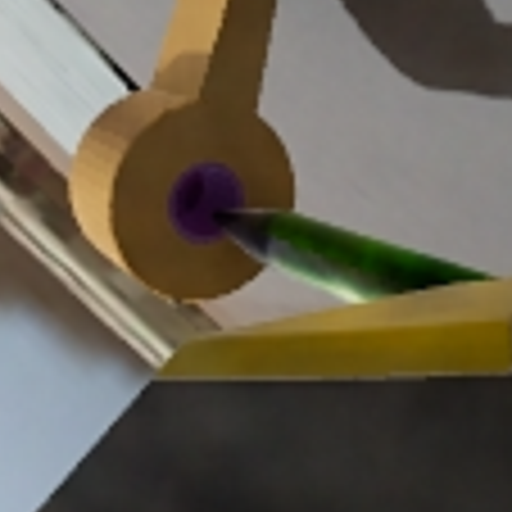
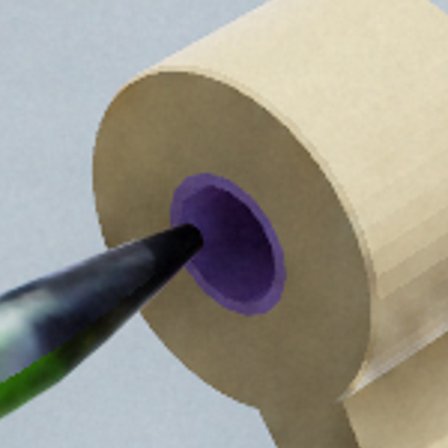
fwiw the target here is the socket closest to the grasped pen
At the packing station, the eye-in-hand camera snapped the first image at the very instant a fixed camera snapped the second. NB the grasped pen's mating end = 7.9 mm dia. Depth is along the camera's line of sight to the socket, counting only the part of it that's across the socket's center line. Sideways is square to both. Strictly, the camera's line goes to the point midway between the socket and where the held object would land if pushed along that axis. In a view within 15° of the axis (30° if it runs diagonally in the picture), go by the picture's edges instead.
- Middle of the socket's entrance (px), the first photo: [206, 203]
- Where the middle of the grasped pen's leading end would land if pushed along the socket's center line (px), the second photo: [204, 228]
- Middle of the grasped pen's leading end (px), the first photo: [216, 216]
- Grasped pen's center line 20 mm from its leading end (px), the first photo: [281, 240]
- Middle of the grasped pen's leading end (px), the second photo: [200, 231]
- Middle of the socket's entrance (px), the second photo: [227, 244]
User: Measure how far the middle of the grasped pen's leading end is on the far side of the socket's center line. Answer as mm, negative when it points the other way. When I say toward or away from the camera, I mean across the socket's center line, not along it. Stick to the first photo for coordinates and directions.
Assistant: +2.5
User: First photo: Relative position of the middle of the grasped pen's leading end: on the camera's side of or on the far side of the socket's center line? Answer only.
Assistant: Far side
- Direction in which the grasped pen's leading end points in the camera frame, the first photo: [-0.61, -0.17, 0.77]
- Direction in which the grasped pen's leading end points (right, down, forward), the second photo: [0.76, -0.45, 0.48]
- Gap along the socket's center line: 0.6 mm
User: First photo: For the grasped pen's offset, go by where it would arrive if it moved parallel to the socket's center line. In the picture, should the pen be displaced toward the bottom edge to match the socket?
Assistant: No
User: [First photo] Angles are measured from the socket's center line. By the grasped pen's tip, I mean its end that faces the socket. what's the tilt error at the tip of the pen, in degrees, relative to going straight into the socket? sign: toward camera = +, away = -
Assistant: +4°
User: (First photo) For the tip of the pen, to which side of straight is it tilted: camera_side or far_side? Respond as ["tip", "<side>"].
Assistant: ["tip", "camera_side"]
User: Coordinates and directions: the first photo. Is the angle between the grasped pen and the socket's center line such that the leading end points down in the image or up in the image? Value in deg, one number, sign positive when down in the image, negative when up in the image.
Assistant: +4
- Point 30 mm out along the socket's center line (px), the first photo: [292, 244]
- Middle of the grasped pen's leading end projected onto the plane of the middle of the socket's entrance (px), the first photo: [214, 215]
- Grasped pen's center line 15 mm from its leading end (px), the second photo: [80, 306]
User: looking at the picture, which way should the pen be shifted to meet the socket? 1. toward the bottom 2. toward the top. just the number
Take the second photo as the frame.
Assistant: 1
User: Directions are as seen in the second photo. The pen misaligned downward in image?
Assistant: No
